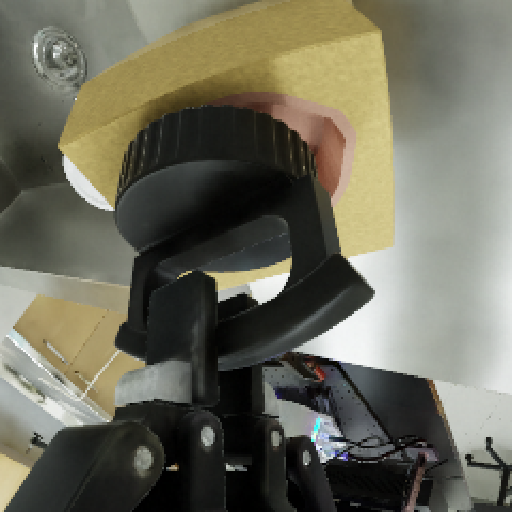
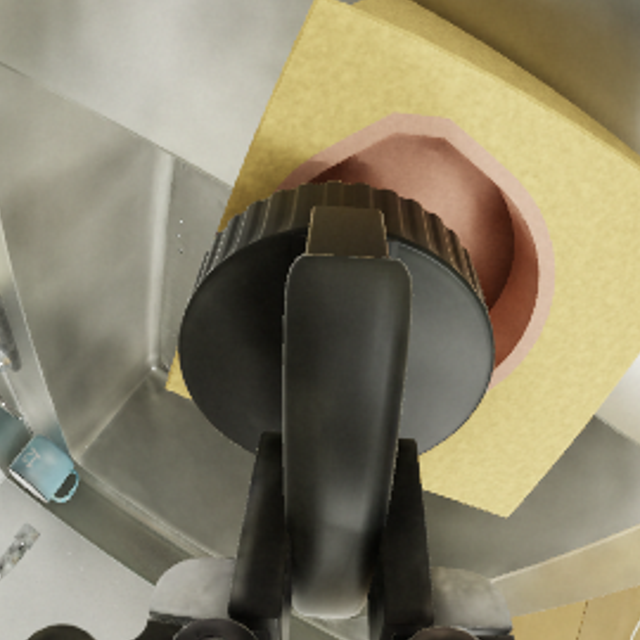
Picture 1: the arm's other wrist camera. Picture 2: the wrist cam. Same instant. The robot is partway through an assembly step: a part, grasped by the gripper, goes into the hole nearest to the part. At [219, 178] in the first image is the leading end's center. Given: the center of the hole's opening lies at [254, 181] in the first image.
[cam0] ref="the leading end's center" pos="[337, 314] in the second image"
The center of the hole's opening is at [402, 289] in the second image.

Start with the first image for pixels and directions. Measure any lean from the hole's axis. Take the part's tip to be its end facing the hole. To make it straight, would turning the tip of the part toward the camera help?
No
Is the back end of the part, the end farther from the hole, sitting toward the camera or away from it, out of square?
Away from it
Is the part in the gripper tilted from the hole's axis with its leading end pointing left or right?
Right
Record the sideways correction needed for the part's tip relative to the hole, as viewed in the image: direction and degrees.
Left, 6°
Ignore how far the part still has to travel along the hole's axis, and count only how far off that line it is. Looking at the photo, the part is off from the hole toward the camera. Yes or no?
Yes
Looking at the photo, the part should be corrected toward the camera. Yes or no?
No
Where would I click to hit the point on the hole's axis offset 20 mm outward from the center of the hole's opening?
[261, 218]
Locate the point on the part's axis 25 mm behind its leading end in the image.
[218, 237]
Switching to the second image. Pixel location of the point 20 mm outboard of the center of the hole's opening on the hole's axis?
[405, 326]
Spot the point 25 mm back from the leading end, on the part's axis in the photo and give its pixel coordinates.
[335, 384]
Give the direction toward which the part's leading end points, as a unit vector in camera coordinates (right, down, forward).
[-0.01, -0.63, 0.77]
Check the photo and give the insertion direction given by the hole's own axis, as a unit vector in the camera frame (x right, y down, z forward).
[0.04, -0.50, 0.87]
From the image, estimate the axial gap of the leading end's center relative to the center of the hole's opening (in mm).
6.9 mm
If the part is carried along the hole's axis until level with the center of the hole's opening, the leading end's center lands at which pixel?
[339, 302]
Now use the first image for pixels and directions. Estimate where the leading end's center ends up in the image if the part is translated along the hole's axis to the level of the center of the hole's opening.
[217, 166]
